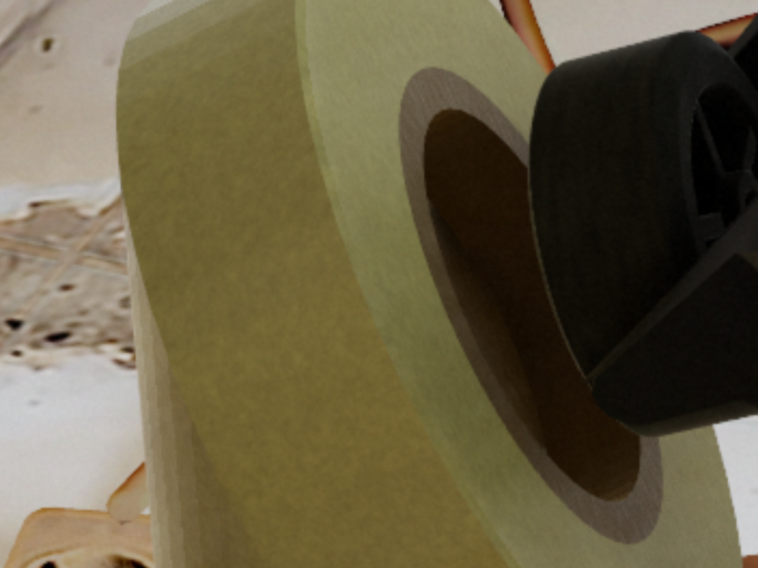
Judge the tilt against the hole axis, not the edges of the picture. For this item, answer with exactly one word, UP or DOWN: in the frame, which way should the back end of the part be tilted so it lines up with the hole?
UP

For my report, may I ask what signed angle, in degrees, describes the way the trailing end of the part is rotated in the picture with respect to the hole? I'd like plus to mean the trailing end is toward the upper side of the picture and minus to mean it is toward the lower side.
-11°

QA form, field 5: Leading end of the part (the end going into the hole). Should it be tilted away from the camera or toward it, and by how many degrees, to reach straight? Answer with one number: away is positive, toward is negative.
-4°

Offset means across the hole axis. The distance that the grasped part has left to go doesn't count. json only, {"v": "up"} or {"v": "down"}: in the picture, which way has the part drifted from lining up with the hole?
{"v": "up"}

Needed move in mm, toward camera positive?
3.1 mm

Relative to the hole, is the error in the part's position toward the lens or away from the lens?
Away from the lens

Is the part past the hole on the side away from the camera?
Yes
